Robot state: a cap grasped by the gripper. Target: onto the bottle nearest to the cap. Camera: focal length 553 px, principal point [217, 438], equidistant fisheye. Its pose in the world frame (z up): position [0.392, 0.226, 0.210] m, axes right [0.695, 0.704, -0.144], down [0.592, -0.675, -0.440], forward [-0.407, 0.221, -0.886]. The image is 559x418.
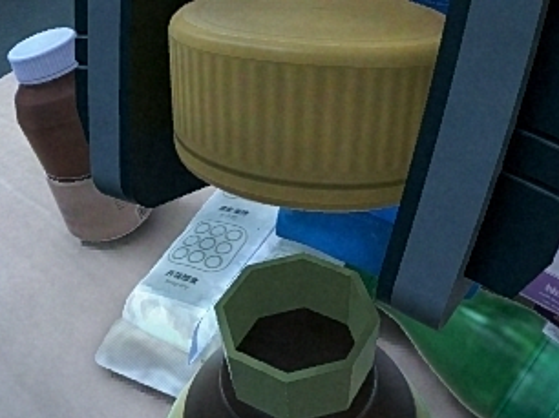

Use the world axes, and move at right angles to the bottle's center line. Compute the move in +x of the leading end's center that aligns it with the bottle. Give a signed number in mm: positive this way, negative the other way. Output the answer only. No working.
-2.4

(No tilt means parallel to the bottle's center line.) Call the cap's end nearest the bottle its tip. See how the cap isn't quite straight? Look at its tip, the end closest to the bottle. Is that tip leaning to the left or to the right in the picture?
Left

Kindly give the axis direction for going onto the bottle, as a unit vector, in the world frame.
[0.00, 0.00, -1.00]

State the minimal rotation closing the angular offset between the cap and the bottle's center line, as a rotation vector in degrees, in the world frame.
[7, 1, 0]

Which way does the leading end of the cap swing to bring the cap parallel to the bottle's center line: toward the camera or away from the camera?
Away

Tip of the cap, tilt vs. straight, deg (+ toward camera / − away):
7°

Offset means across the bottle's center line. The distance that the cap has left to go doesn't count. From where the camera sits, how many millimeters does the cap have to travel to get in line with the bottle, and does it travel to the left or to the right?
3.4 mm, to the left

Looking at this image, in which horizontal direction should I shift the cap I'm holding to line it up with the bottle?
To the left.

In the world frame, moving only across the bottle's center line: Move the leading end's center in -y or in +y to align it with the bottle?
-y

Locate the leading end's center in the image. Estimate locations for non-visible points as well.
[315, 142]

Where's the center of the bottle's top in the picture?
[295, 311]

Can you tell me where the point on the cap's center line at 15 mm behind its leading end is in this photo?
[318, 20]

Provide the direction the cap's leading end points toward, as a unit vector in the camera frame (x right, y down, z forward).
[0.07, 0.54, 0.84]

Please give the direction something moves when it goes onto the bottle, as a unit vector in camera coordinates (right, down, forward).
[0.14, 0.44, 0.89]

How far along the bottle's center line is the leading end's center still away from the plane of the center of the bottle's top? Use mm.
31.2 mm

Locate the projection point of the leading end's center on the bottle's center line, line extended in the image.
[285, 144]

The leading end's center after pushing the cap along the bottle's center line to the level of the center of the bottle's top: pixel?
[317, 309]
